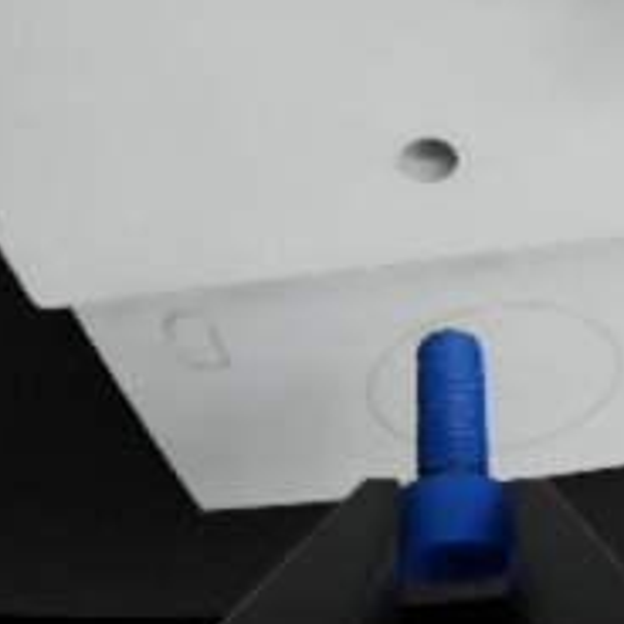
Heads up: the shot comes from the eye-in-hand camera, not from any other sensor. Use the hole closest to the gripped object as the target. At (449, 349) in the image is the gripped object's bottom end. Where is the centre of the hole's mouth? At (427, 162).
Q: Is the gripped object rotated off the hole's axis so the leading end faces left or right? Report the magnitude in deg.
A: Right, 5°
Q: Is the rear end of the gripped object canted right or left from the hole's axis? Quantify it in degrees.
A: Left, 5°
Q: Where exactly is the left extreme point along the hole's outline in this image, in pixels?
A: (398, 166)
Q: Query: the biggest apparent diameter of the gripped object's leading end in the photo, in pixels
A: 67 px
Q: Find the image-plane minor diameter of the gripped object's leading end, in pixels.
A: 39 px
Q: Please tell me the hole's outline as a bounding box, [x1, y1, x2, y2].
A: [398, 140, 456, 184]
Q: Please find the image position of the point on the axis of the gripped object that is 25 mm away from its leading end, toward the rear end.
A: (454, 536)
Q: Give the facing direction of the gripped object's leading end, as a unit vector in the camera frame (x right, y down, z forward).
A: [0.02, -0.76, 0.65]
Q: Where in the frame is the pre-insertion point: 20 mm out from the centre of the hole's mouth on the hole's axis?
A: (441, 257)
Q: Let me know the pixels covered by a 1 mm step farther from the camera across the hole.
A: 5.0
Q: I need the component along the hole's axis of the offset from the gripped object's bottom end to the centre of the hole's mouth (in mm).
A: 35.6 mm
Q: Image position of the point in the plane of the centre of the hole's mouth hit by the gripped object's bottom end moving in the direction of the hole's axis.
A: (424, 163)
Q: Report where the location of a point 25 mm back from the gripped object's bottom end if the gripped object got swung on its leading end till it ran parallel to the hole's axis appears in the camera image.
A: (473, 534)
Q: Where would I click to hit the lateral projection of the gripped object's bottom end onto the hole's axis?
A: (453, 348)
